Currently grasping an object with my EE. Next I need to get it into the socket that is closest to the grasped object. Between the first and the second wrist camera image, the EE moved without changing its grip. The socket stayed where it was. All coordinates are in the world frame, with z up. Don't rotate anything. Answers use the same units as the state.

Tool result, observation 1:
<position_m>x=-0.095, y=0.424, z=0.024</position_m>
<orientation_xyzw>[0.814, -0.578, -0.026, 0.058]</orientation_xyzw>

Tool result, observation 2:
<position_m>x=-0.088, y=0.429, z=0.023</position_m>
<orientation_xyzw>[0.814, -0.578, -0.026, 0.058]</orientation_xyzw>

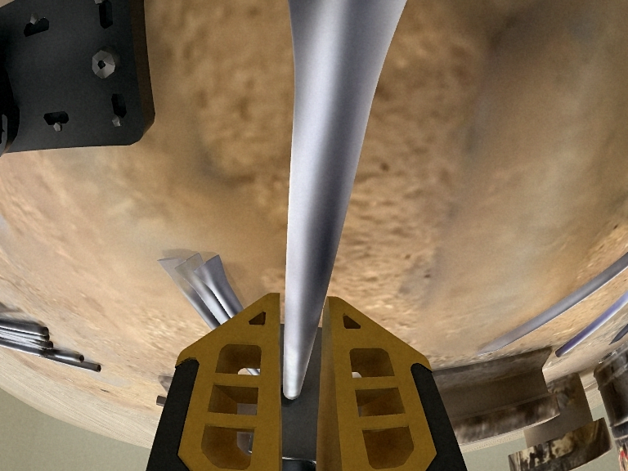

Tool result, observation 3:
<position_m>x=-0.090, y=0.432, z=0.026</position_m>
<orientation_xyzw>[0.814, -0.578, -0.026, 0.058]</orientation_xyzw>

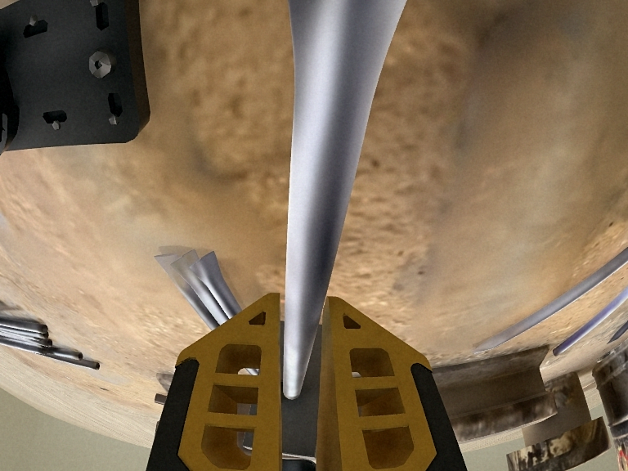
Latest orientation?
[0.814, -0.578, -0.026, 0.058]
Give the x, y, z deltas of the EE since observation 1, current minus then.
x=0.005, y=0.008, z=0.002
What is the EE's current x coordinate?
-0.090
